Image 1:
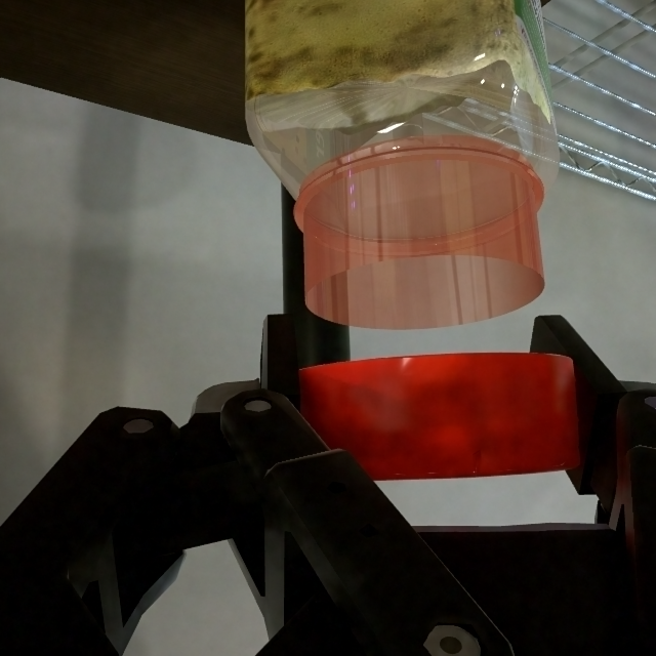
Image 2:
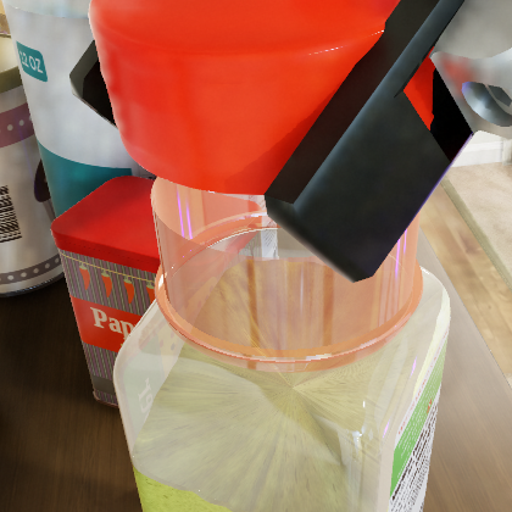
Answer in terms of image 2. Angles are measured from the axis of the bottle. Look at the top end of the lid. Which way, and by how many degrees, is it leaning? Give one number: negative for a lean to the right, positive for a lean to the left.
+5°
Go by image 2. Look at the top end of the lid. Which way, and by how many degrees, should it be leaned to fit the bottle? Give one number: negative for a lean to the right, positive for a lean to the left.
-5°
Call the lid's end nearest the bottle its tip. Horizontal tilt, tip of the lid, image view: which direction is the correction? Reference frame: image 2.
Left
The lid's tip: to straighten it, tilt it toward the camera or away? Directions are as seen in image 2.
Toward, by 5°.
